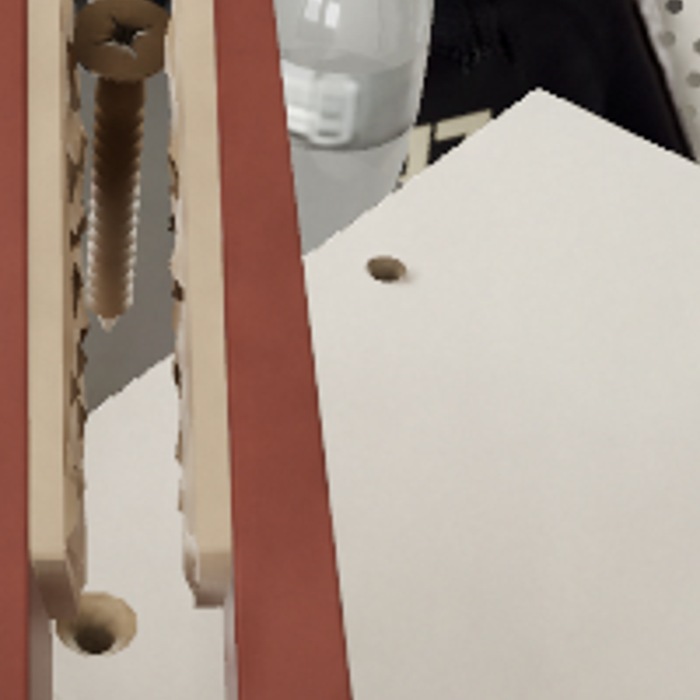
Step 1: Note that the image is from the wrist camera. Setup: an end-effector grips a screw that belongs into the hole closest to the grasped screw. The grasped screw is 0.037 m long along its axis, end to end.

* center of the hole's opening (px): (96, 623)
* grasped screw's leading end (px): (107, 332)
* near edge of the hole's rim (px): (94, 652)
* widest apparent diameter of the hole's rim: 71 px
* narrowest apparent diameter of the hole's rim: 55 px
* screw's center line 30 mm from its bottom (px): (120, 97)
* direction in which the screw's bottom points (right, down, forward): [-0.05, 0.59, 0.80]
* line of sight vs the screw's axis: 32.6°
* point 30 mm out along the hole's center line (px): (109, 381)
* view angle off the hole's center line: 40.6°
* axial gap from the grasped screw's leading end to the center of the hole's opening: 35 mm
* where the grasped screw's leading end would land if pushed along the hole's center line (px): (91, 620)

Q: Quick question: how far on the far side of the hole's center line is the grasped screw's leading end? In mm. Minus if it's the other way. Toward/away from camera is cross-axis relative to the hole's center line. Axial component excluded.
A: 0

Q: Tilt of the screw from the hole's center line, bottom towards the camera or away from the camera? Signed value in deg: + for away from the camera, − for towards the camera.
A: 16.0
